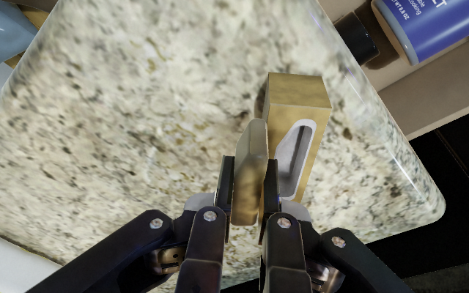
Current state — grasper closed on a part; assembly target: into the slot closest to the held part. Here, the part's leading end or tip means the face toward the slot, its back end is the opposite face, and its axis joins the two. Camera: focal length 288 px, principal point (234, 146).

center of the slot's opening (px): (287, 165)
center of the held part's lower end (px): (247, 156)
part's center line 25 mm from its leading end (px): (245, 193)
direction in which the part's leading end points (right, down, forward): [0.07, -0.66, 0.74]
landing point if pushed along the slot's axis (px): (247, 154)
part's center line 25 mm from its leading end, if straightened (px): (245, 193)
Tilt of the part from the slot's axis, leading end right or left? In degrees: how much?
0.0°
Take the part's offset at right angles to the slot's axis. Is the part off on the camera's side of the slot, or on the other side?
the camera's side
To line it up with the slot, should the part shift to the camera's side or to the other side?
the other side
